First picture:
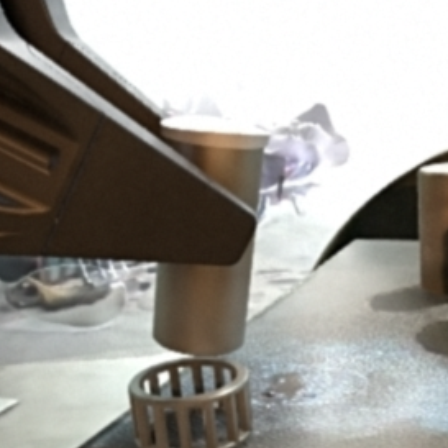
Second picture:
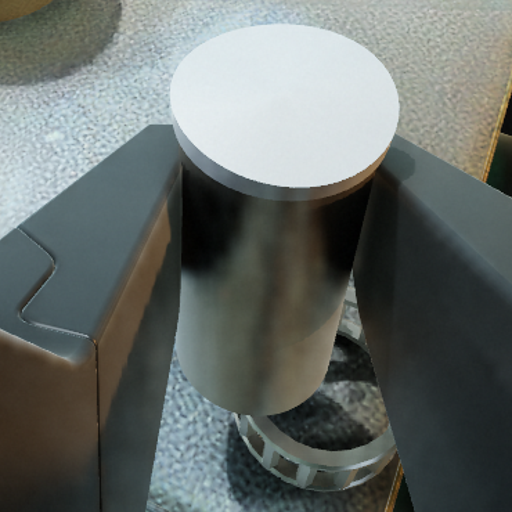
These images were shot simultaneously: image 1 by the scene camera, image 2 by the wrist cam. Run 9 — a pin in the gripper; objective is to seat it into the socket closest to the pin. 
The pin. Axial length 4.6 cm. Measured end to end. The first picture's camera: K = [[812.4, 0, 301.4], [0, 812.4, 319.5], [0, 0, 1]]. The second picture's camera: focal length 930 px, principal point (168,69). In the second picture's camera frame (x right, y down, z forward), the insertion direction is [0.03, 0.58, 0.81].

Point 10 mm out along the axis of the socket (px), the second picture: (336,343)
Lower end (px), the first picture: (198,339)
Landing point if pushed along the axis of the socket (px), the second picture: (251,356)

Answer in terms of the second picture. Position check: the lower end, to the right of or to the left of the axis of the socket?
Left

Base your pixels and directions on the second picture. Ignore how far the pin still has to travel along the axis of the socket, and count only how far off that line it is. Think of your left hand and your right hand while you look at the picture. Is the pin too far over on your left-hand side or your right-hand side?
It's too far over on the left-hand side.
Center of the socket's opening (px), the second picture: (327,369)
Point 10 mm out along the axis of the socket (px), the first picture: (183,331)
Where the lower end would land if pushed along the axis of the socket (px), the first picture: (200,359)
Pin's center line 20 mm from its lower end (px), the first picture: (205,250)
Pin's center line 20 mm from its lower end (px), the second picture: (263,253)
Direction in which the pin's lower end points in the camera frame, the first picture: [-0.12, 0.94, 0.33]
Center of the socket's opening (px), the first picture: (188,377)
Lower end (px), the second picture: (252,344)

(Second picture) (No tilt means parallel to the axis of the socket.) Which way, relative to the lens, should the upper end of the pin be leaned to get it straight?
Toward the lens

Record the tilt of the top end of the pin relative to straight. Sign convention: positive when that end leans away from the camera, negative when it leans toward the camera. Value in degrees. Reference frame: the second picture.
10.8°

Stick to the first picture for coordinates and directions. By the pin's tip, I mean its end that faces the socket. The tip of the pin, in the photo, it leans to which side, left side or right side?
left
